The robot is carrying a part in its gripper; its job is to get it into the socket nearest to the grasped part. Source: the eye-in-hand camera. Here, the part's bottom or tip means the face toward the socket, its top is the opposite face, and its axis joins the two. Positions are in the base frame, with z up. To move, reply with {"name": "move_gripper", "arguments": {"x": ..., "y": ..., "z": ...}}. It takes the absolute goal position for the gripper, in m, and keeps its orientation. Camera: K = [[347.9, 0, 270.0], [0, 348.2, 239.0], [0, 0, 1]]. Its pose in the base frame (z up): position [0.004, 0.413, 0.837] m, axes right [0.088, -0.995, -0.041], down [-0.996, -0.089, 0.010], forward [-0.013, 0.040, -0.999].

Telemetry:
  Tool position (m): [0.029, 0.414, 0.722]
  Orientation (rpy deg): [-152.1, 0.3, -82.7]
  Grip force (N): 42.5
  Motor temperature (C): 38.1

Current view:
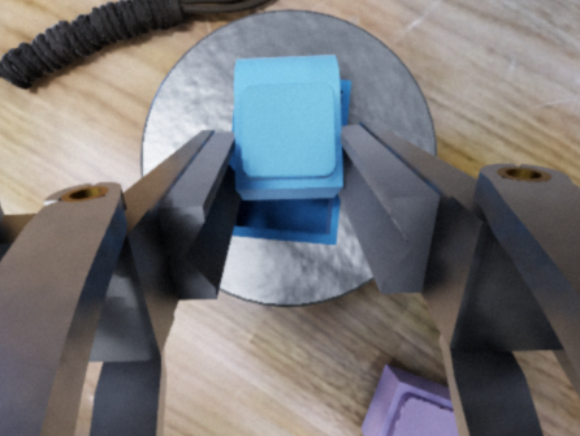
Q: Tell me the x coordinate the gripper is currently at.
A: 0.029
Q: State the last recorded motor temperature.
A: 38.1 C
